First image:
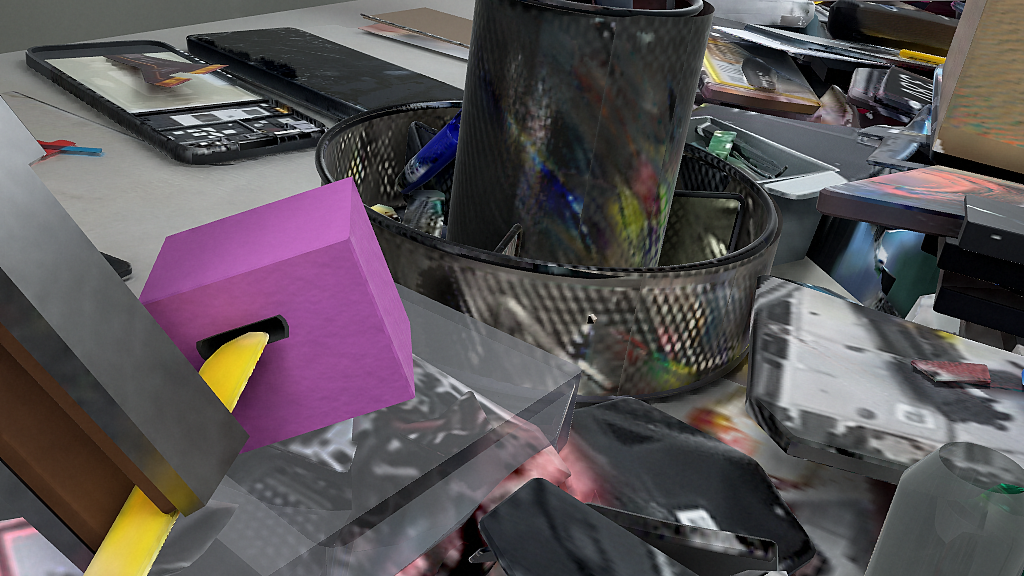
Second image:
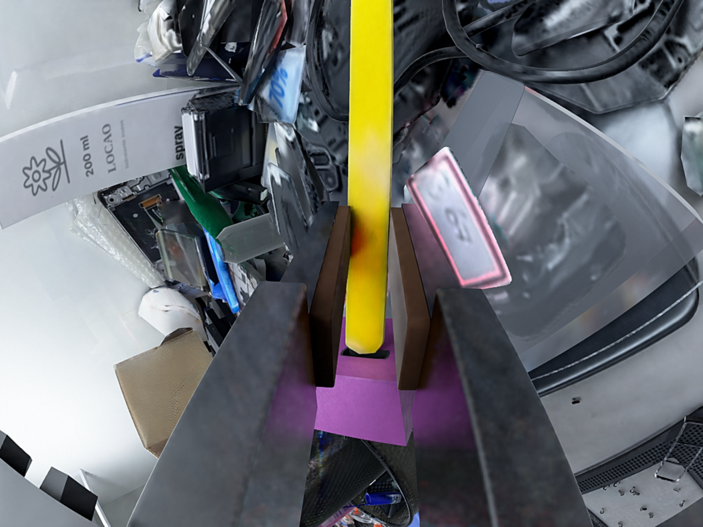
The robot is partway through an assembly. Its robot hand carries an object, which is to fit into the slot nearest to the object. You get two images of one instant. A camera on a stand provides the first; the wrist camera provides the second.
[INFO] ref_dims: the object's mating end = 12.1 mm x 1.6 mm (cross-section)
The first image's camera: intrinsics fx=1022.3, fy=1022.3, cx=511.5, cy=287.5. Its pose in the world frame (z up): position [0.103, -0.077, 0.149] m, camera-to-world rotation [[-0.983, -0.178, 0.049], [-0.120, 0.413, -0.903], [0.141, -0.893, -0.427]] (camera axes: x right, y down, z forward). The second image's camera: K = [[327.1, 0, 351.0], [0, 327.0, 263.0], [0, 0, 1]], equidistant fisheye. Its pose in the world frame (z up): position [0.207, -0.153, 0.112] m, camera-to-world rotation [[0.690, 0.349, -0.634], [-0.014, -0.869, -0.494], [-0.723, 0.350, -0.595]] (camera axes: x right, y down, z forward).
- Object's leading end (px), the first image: [245, 336]
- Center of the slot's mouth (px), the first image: [243, 338]
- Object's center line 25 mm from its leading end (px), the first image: [196, 424]
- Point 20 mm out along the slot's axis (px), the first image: [229, 401]
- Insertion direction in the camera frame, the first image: [-0.12, -0.44, 0.89]
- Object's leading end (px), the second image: [363, 354]
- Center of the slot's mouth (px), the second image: [364, 353]
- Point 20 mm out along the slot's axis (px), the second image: [353, 297]
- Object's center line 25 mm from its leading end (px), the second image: [365, 284]
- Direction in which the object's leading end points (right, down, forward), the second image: [-0.01, 0.91, 0.40]
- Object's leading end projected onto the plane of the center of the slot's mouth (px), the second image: [363, 353]
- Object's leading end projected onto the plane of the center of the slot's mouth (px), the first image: [245, 336]
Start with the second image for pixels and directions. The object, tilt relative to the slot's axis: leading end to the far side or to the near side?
Far side
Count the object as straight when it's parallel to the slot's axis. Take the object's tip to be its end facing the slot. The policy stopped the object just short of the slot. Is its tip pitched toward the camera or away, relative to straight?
Its tip is pitched away from the camera.
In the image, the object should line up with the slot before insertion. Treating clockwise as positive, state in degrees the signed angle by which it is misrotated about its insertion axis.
-8°
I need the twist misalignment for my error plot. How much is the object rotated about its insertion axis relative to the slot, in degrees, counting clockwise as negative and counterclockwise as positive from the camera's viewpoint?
8°
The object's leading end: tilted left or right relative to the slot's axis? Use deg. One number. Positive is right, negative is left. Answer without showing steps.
-10
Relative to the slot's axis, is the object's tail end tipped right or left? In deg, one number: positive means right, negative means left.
10
